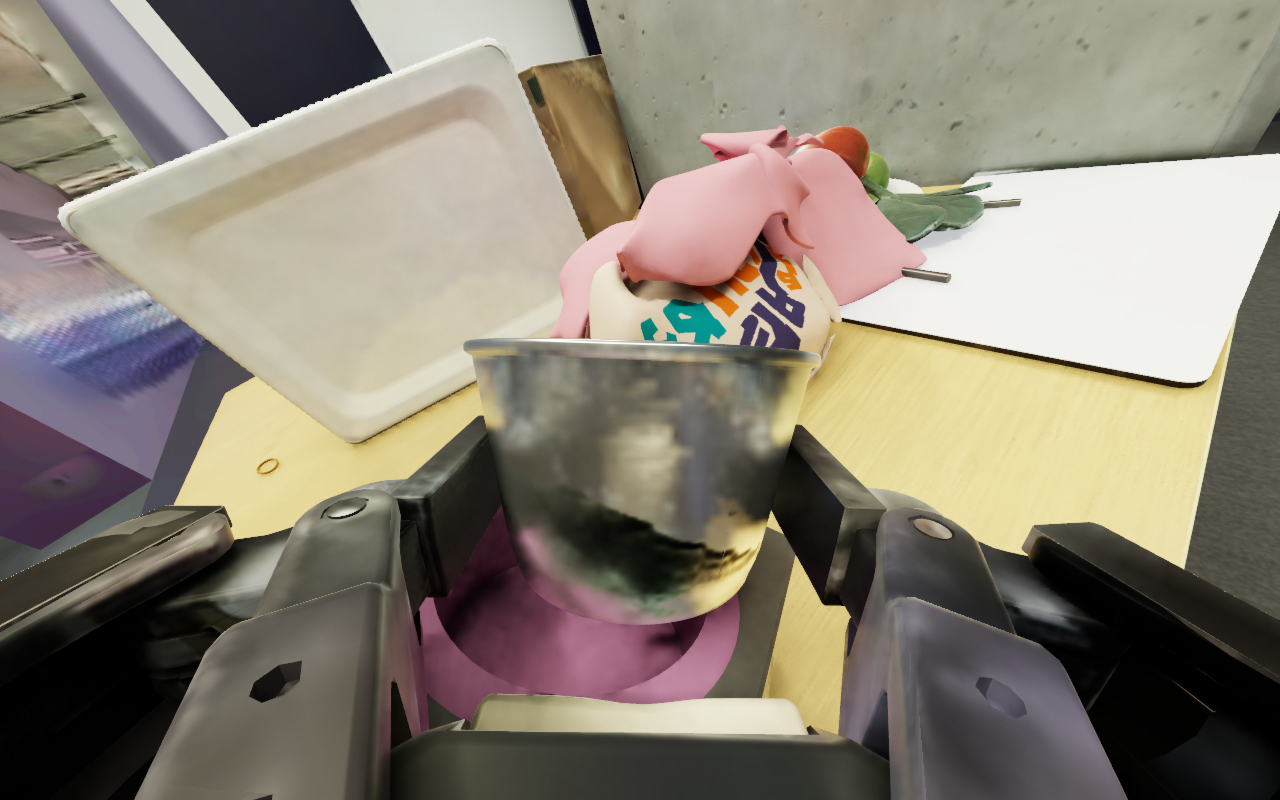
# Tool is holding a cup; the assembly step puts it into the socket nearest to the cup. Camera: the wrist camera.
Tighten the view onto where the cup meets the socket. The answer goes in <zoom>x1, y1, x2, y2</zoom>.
<zoom>230, 80, 950, 800</zoom>
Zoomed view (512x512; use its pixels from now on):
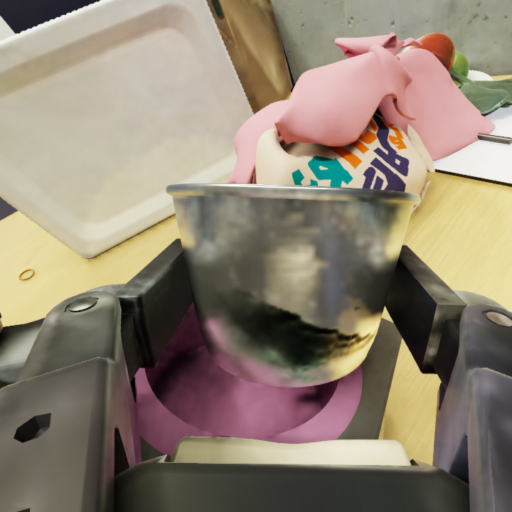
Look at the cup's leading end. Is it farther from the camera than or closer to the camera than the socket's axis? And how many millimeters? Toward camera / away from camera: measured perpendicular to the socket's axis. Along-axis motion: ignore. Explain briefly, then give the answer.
Leading end at (287, 336), socket at (249, 339)
Gap along the axis ≈ 7.9 mm
Pushed straight in, it lands at (283, 353)
Its miss has a component of 7.2 px closer to the camera
Scale that way ≈ 1.91 px/mm
Offset = 7.2 / 1.91 = 3.8 mm
Final answer: closer, 3.8 mm
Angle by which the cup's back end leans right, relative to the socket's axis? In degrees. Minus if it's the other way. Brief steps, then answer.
Leading end at (287, 336)
50 mm back along its center line: (292, 199)
If it were straight, that would be at (317, 205)
The difference has a component of 24.3 px left
At about 3.02 px/mm, that's 24.3 / 3.02 = 8.0 mm
Its back end leans asin(8.0 / 50) = 9° that way, so its leading end points right
Final answer: -9
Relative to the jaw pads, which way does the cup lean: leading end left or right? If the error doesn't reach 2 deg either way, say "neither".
neither
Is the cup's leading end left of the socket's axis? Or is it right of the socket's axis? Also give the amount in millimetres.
right, 13.7 mm
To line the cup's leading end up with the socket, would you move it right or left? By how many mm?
left, 13.7 mm
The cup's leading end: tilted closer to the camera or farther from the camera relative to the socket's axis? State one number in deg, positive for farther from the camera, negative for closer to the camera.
-11
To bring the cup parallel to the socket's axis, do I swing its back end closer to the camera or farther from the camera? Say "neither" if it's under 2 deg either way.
closer
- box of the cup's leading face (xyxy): [206, 306, 367, 391]
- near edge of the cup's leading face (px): (280, 391)
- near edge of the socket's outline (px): (221, 435)
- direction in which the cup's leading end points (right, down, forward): [-0.04, 0.99, 0.09]
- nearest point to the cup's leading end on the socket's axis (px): (252, 322)
